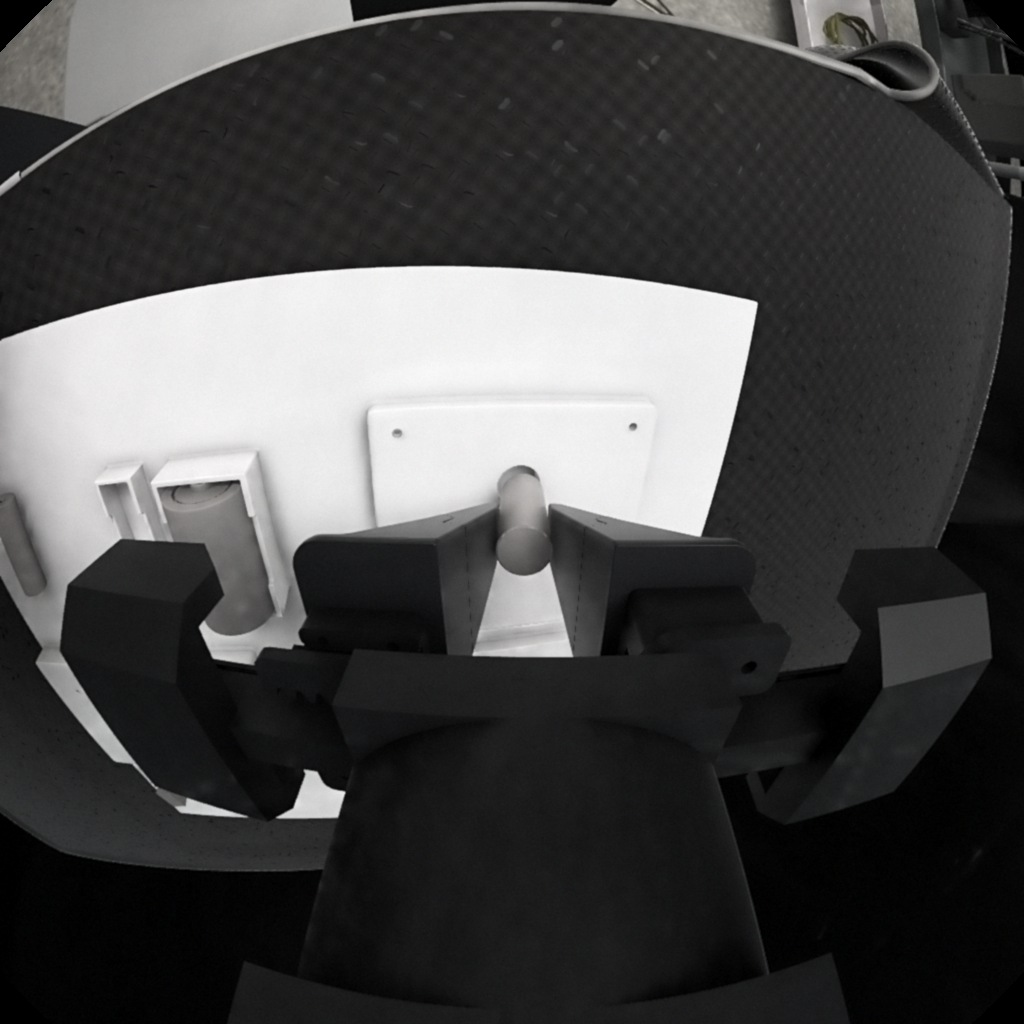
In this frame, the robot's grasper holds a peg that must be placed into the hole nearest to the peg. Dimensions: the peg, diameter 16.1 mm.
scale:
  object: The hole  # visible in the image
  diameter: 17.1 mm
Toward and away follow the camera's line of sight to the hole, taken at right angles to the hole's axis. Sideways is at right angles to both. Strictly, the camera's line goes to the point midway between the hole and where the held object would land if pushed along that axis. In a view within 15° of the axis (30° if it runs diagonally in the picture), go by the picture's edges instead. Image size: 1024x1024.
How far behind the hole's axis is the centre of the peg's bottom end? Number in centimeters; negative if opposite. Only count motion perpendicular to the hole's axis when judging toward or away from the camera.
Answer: +0.1

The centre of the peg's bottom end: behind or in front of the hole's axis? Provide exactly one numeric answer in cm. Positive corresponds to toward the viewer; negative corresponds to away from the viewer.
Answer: -0.1

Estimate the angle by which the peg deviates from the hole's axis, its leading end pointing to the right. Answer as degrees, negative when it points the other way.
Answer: +8

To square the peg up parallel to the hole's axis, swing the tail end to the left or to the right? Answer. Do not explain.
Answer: Right

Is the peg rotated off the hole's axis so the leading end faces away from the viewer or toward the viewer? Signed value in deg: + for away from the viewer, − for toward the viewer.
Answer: +15

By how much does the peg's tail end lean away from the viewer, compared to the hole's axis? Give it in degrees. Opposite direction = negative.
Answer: -15

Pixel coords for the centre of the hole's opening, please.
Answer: [518, 485]

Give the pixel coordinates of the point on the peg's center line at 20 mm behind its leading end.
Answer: [523, 513]

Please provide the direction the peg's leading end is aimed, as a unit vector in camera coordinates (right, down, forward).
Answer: [0.01, -0.37, 0.93]

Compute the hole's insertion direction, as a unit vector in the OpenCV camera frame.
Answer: [-0.23, -0.52, 0.82]

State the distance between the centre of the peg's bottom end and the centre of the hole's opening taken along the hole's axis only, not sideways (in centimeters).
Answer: 0.5 cm

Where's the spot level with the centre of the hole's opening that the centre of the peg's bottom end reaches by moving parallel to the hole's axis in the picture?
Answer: [519, 486]

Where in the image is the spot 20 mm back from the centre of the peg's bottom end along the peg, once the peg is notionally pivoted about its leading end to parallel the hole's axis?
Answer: [536, 521]
